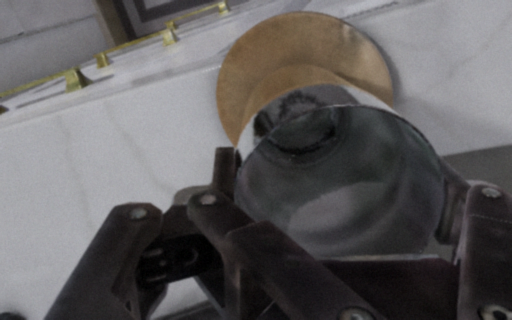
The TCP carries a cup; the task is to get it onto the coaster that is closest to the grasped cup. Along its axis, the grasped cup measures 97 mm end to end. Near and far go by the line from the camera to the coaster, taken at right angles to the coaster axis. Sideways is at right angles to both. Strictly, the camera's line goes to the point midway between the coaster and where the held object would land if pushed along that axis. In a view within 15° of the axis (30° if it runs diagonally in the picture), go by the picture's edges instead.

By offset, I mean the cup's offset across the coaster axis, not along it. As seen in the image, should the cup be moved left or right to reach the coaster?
Left
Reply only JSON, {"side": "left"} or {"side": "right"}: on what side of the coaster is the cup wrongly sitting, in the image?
{"side": "right"}
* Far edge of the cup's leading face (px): [281, 154]
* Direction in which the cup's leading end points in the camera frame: [-0.04, -0.38, 0.93]
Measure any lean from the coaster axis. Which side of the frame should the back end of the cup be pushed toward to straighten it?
Left
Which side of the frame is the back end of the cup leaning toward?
Right
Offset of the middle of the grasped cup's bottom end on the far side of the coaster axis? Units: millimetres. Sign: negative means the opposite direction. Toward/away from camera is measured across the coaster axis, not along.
0.4
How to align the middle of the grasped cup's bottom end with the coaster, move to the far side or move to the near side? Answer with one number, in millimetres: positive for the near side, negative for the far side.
0.4
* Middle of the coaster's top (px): [299, 106]
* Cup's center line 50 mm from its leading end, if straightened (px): [277, 158]
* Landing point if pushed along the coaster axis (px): [300, 107]
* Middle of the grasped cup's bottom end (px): [297, 115]
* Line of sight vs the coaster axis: 22 deg
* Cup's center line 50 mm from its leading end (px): [313, 149]
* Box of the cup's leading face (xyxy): [252, 70, 341, 156]
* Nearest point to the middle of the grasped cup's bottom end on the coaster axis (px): [296, 114]
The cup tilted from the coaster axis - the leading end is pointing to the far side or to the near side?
Far side
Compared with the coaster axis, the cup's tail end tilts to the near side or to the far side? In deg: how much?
Near side, 12 deg
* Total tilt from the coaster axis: 18 deg
